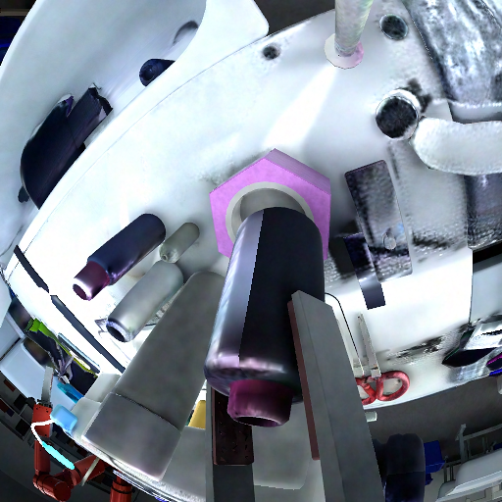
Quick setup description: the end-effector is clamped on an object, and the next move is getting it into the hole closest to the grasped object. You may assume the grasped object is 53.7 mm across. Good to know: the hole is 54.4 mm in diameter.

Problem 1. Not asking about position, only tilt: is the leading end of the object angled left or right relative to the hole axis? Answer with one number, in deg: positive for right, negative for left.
-9
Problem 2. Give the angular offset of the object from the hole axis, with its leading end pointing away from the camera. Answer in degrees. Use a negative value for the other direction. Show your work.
Leading end at (279, 241)
50 mm back along its center line: (272, 303)
If it were straight, that would be at (260, 293)
The difference has a component of 6.2 px farther from the camera
At about 1.53 px/mm, that's 6.2 / 1.53 = 4.1 mm
Its rear end leans asin(4.1 / 50) = 5° that way, so its leading end points closer to the camera
So: -5
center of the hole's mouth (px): (268, 226)
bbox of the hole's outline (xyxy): [231, 188, 308, 259]
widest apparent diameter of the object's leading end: 81 px
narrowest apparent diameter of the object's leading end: 65 px
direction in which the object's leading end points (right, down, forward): [0.14, -0.62, 0.77]
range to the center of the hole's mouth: 17.6 cm
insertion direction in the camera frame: [0.26, -0.51, 0.82]
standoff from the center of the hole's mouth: 16.5 mm
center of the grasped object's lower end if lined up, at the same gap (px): (263, 237)
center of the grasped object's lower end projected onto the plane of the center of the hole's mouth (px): (283, 230)
